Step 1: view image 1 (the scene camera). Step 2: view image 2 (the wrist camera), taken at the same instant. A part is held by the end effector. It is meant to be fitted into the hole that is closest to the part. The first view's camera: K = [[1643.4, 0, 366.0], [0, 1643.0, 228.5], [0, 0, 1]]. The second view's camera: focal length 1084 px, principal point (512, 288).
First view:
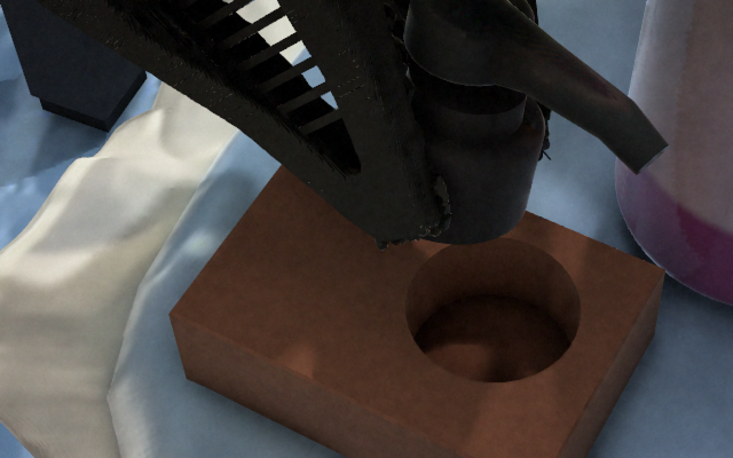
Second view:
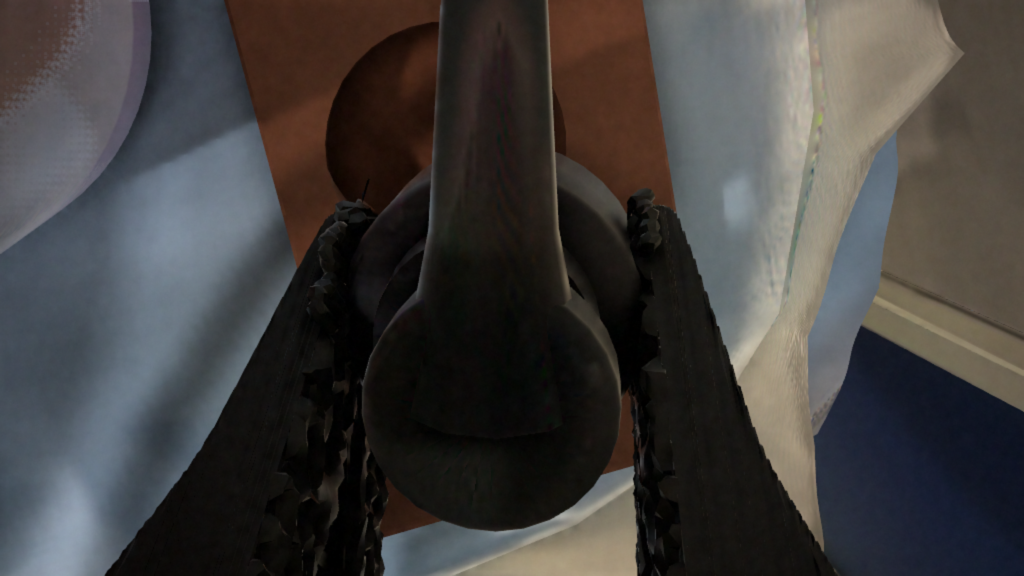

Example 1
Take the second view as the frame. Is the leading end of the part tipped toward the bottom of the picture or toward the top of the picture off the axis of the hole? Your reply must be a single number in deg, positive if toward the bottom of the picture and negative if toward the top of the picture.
0.6
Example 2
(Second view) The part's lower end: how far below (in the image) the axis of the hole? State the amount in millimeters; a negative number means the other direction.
11
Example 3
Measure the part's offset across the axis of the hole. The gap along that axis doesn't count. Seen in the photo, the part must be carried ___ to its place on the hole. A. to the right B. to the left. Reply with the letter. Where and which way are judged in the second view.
B
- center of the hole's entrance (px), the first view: (492, 307)
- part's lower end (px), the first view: (441, 186)
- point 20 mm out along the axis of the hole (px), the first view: (494, 247)
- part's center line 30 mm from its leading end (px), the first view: (473, 52)
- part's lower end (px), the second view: (507, 279)
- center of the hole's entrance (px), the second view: (448, 147)
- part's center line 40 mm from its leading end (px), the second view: (466, 405)
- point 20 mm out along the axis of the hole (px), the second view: (473, 170)
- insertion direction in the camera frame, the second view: [-0.21, -0.26, 0.94]
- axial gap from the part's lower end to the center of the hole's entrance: 31 mm
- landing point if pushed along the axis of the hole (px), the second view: (462, 224)
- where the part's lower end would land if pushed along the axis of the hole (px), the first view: (443, 283)
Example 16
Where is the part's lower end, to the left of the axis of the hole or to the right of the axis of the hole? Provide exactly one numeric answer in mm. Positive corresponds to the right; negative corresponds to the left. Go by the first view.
-9
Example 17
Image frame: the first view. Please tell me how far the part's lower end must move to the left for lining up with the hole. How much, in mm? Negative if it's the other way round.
-9
